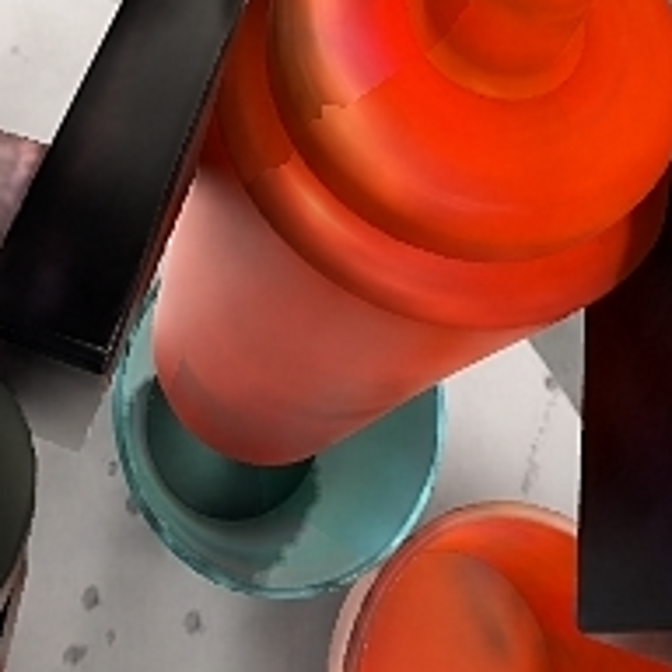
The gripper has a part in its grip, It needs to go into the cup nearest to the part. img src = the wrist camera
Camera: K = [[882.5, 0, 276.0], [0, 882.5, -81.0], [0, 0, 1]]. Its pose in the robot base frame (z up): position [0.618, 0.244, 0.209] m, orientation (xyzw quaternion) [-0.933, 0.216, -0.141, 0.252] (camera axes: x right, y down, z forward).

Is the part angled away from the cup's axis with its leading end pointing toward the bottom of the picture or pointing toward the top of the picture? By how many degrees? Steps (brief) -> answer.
Leading end at (268, 330)
50 mm back along its center line: (347, 259)
If it were straight, that would be at (341, 258)
The difference has a component of 0.9 px toward the bottom of the picture
At about 10.52 px/mm, that's 0.9 / 10.52 = 0.1 mm
Its rear end leans asin(0.1 / 50) = 0° that way
Answer: 0 degrees
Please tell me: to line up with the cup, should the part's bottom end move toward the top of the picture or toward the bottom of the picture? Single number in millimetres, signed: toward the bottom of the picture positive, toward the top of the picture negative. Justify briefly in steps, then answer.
Leading end at (268, 330), cup at (283, 393)
Gap along the axis ≈ 2.2 mm
Pushed straight in, it lands at (266, 332)
Its miss has a component of 61.2 px toward the top of the picture
Scale that way ≈ 7.57 px/mm
Offset = 61.2 / 7.57 = 8.1 mm
Answer: +8.1
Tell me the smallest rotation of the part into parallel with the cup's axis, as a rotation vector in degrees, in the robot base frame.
[0, -1, 0]
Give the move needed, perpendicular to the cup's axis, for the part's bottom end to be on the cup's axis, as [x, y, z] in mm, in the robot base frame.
[-1.6, -8.4, 0.0]
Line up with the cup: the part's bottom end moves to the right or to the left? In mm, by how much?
2.6 mm right
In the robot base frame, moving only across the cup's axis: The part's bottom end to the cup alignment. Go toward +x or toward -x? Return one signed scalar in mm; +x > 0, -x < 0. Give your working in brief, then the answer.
Move to the right ≈ 2.6 mm, along [0.88, -0.48, 0.00]
Move toward the bottom of the picture ≈ 8.1 mm, along [-0.48, -0.88, 0.00]
x: 2.6 × 0.88 + 8.1 × -0.48 = -1.6 mm
Answer: -1.6
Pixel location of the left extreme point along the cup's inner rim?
(121, 391)
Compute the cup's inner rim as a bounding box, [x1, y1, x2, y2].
[122, 233, 437, 587]
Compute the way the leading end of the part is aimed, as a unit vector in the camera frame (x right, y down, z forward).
[-0.17, 0.53, 0.83]
